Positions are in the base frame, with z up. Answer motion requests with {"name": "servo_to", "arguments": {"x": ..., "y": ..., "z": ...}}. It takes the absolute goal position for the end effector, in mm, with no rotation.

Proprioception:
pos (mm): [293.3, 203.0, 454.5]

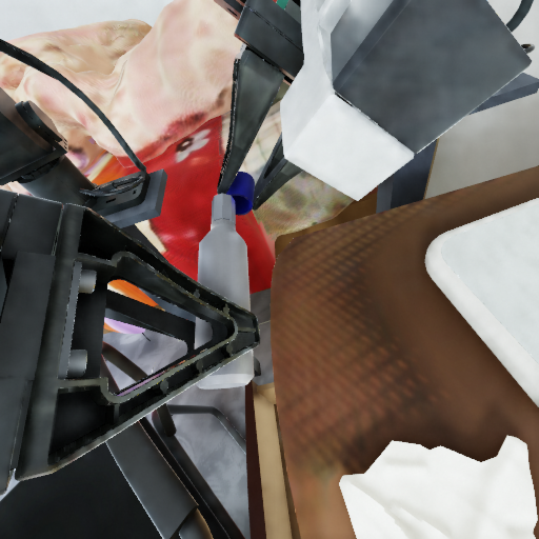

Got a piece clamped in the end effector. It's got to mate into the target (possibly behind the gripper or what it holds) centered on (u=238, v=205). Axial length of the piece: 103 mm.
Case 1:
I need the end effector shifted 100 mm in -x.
{"name": "servo_to", "arguments": {"x": 193.3, "y": 203.0, "z": 454.5}}
